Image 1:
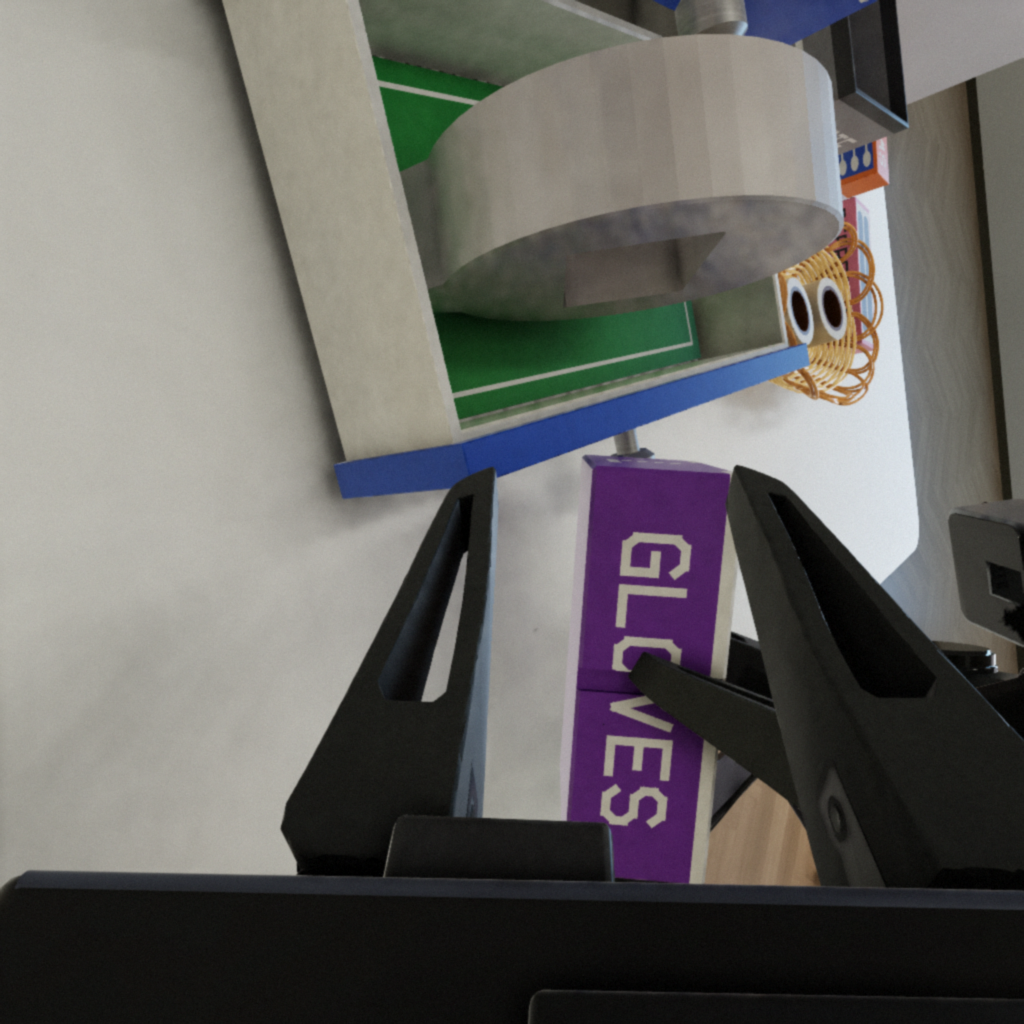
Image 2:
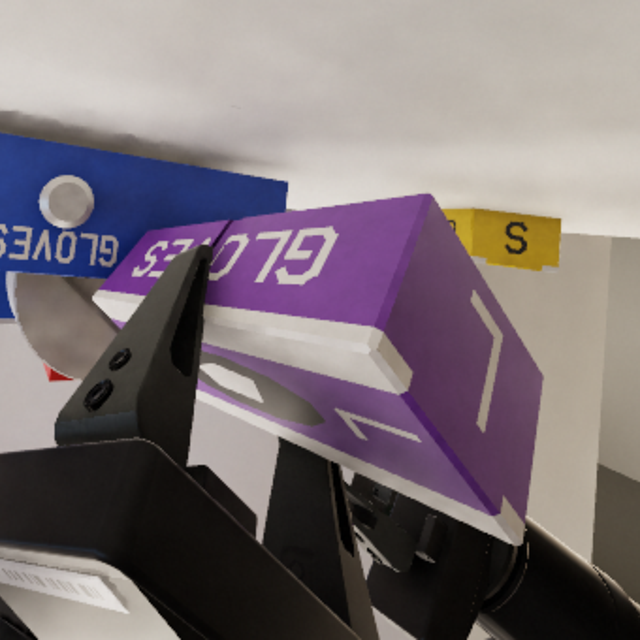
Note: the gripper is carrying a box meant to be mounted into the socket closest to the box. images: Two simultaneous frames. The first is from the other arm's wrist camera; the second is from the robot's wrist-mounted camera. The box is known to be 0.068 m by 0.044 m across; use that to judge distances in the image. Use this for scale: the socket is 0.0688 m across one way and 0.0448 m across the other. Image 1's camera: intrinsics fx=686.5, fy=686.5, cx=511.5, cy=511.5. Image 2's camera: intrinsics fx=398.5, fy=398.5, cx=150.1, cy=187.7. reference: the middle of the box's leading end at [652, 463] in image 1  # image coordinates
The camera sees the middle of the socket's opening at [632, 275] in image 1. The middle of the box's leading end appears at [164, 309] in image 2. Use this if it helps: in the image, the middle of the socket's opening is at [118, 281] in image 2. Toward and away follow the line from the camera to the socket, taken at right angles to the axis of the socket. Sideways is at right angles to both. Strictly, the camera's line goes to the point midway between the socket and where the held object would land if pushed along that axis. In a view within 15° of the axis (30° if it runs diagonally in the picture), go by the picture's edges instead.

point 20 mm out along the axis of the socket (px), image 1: [639, 336]
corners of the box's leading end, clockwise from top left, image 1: [582, 454], [697, 461], [748, 475], [593, 465]
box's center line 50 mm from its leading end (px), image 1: [640, 608]
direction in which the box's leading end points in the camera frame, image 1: [0.06, -0.99, -0.13]
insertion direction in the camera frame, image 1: [-0.12, -0.99, -0.07]
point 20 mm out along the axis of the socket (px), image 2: [130, 289]
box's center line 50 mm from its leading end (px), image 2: [235, 322]
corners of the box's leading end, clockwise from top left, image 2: [147, 229], [226, 319], [181, 392], [89, 298]
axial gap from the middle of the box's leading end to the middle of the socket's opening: 62.1 mm
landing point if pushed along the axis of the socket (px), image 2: [119, 282]
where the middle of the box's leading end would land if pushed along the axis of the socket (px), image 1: [631, 274]
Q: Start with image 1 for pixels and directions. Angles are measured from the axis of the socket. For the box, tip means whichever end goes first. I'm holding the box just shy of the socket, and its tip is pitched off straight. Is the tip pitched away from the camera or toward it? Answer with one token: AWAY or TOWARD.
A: TOWARD
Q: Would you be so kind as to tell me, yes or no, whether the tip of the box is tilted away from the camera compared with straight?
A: No
